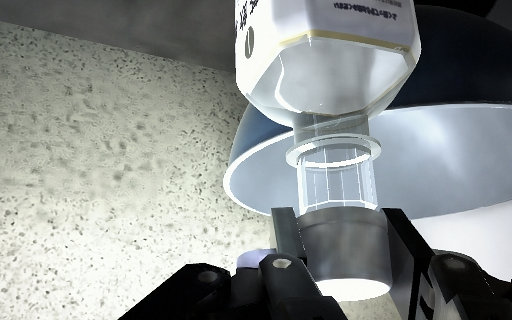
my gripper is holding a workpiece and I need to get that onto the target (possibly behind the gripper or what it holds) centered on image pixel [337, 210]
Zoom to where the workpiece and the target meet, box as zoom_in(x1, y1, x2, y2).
zoom_in(280, 130, 450, 300)
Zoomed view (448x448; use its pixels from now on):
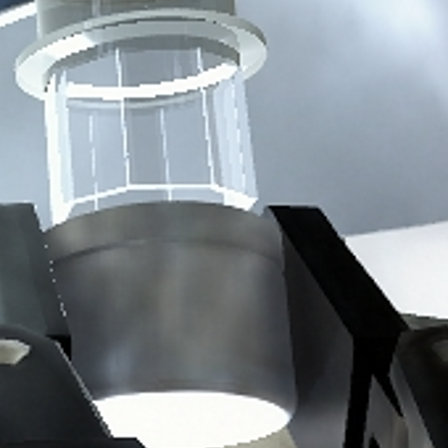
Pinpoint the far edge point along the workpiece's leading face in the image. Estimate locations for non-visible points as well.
(156, 293)
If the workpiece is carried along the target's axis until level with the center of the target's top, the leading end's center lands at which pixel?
(148, 206)
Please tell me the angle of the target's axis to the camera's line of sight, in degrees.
75.7 deg
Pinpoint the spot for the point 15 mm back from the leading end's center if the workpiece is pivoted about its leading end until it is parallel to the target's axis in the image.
(162, 372)
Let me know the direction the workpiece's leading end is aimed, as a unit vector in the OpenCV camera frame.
[0.00, -0.87, 0.49]
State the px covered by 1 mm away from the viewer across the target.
1.9
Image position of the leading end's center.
(152, 250)
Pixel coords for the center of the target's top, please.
(152, 212)
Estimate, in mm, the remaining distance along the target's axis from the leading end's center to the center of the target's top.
5.6 mm
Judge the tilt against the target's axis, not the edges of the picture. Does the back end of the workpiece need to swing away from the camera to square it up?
Yes
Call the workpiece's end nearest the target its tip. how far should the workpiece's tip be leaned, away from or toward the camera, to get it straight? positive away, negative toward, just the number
-8.7°
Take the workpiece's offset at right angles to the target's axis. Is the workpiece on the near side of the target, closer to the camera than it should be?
Yes
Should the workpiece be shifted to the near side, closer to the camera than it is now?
No
